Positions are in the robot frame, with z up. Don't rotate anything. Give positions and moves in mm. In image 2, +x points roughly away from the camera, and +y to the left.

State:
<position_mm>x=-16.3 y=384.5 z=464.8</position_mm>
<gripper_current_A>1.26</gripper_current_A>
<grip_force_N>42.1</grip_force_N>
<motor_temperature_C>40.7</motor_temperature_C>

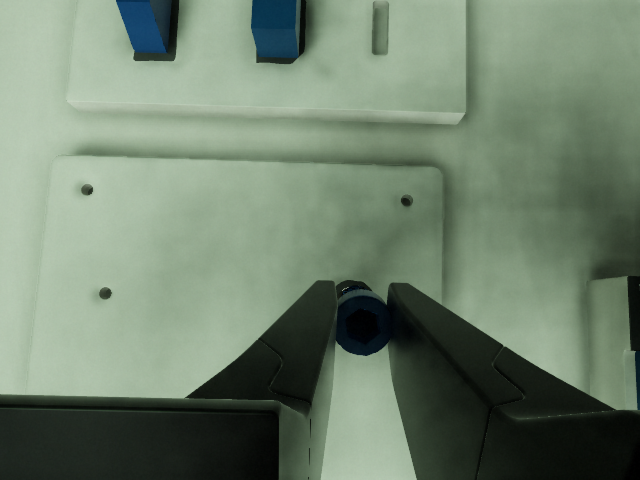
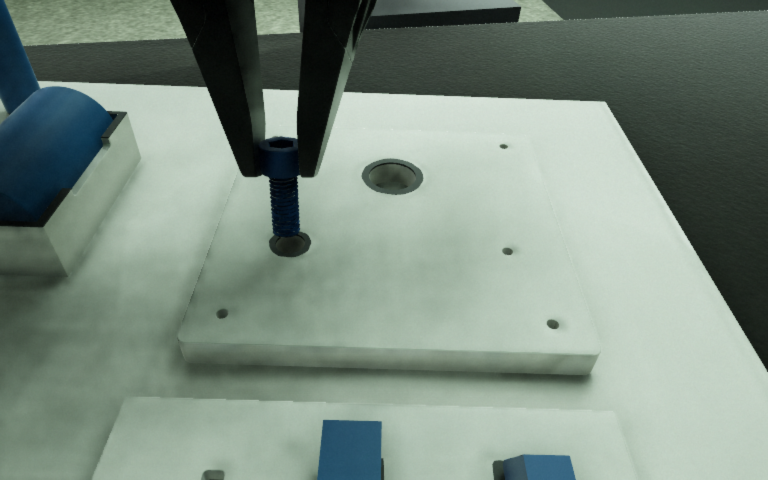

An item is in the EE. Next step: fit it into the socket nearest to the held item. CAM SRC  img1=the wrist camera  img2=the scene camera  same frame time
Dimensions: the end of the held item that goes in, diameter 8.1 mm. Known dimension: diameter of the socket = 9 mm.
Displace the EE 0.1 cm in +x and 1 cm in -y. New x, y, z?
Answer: x=-15.3 y=374.5 z=464.8
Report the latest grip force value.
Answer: 42.1 N
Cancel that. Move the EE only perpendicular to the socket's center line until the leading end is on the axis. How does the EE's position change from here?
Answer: x=0.6 y=-0.7 z=0.0
